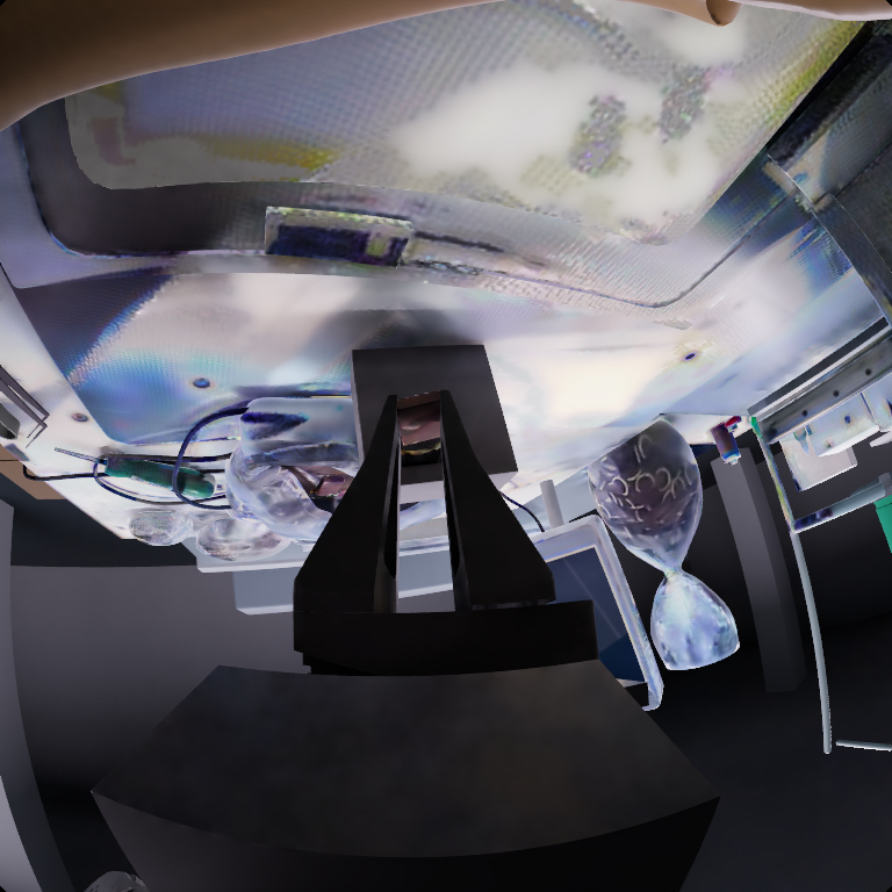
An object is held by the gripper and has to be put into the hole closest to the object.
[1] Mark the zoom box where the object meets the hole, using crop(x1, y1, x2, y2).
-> crop(350, 370, 480, 500)
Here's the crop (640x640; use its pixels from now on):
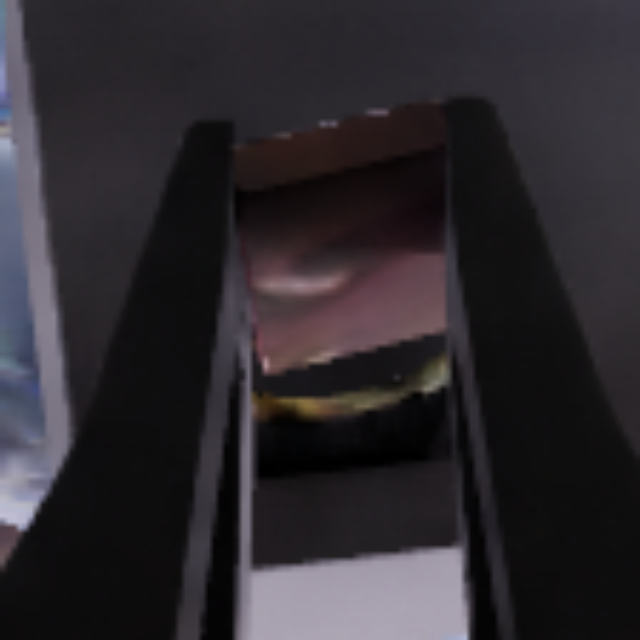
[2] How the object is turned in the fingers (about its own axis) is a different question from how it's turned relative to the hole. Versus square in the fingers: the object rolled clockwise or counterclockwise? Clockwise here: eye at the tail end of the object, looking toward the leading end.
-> Counterclockwise
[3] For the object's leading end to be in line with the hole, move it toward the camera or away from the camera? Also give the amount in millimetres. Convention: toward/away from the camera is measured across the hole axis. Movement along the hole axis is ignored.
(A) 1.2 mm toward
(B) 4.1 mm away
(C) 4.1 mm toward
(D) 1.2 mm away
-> C
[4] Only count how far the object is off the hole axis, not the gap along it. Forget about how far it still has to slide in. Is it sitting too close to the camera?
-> No
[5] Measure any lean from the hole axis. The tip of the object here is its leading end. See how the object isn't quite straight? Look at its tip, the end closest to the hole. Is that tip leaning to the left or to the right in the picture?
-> Right
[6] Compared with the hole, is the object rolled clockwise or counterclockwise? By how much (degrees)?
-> Counterclockwise, 4 degrees
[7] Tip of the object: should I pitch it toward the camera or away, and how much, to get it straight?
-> Toward, 4°
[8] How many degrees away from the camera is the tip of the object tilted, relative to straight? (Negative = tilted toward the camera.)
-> 4°
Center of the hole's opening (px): [312, 440]
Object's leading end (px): [361, 409]
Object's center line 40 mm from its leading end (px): [343, 192]
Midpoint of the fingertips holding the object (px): [341, 155]
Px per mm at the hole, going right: 11.5
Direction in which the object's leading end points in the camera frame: [-0.02, 0.39, 0.92]
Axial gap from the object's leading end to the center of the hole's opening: 0.7 mm
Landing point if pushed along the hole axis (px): [360, 412]
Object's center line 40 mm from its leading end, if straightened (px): [452, 192]
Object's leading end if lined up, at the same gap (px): [313, 437]
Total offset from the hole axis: 5.1 mm
